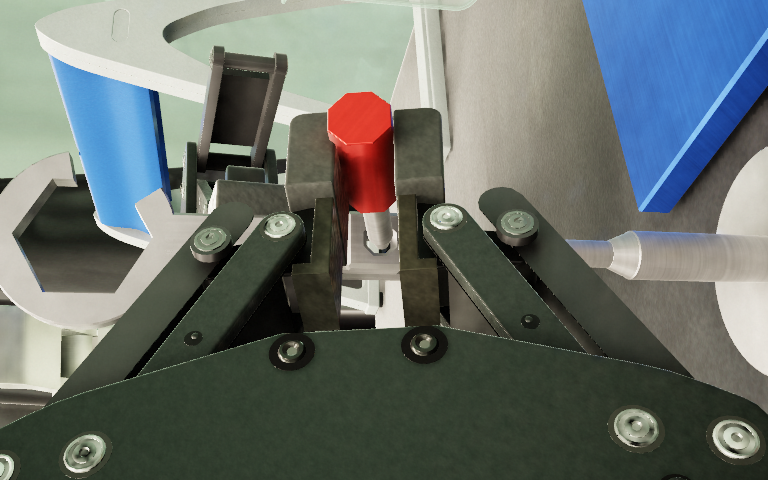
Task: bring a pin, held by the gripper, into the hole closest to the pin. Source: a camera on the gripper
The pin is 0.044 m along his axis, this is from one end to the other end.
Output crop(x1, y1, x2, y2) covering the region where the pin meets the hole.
crop(360, 160, 480, 280)
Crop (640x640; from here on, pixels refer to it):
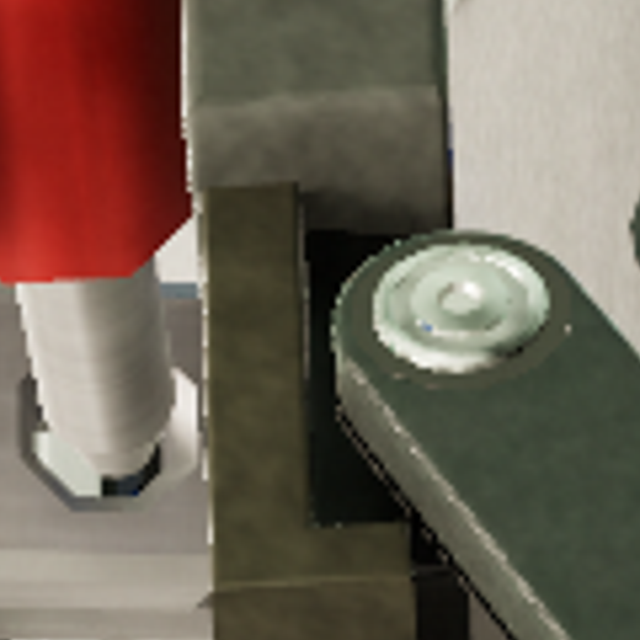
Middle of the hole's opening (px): [107, 423]
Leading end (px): [118, 448]
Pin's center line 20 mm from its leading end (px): [69, 180]
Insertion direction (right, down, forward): [-0.20, 0.24, 0.95]
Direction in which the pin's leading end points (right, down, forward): [0.08, 0.46, 0.89]
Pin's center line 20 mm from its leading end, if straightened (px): [234, 309]
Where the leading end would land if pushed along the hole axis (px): [106, 462]
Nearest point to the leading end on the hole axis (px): [119, 408]

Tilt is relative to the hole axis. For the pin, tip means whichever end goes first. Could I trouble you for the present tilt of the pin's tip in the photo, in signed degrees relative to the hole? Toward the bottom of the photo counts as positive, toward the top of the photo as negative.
+13°

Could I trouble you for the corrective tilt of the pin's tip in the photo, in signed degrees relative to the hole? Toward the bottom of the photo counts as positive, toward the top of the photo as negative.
-13°

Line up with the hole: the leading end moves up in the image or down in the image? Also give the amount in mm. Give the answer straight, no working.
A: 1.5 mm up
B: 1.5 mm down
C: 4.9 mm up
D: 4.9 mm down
A

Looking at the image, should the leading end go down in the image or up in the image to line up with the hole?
Up
